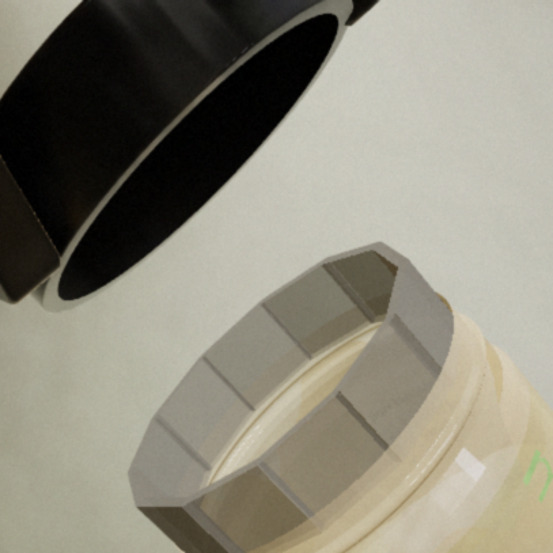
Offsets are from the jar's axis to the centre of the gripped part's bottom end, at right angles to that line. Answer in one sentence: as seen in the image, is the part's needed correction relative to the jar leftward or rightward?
Its needed correction is leftward.
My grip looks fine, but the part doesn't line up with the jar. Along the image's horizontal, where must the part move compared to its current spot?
To the left of it.
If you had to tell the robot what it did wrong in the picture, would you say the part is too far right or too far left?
I'd say it's too far right.
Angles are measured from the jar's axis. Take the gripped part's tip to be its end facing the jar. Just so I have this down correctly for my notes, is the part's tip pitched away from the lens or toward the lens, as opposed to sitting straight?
Toward
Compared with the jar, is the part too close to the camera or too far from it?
Too far
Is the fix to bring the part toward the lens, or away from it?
Toward the lens, 7.5 mm.
